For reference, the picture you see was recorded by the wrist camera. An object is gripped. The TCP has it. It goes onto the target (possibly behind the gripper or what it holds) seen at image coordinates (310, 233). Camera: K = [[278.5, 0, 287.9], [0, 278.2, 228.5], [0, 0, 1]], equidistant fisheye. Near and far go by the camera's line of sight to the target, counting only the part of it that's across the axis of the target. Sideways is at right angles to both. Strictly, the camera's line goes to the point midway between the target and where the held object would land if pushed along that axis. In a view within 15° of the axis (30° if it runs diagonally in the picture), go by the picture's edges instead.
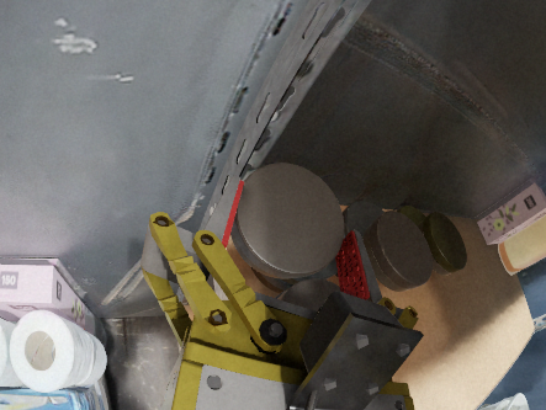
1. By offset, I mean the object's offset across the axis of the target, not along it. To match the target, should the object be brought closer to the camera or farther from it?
Farther

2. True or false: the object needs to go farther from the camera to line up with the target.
True

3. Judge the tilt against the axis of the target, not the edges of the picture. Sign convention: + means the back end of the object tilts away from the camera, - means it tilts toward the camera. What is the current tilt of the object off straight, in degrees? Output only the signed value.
-10.4

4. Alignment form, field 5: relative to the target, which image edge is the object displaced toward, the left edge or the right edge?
Left edge

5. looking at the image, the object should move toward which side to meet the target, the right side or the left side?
the right side

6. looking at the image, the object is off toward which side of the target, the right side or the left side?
the left side
